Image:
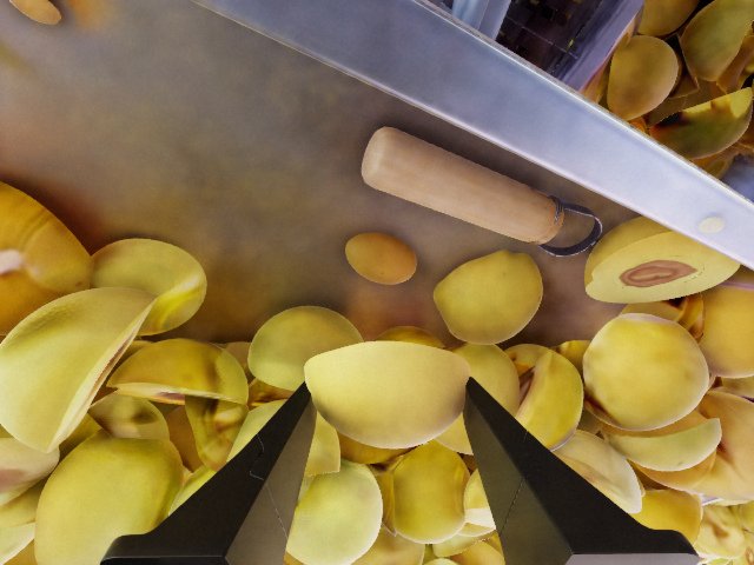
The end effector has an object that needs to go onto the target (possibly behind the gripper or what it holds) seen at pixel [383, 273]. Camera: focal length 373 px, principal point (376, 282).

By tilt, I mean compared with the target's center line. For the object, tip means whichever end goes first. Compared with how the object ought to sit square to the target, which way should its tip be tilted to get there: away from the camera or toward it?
Away from the camera
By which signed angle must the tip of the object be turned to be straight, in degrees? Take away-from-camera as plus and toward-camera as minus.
+12°
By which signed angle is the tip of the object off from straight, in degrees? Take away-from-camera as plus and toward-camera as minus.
-12°
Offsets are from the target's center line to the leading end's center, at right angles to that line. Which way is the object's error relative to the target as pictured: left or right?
Left
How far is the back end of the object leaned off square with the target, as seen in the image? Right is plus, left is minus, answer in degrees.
-5°
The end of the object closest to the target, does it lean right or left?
It leans right.
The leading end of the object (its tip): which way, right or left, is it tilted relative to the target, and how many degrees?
Right, 5°
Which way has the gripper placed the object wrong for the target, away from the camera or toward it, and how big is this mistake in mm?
Away from the camera, 4 mm.
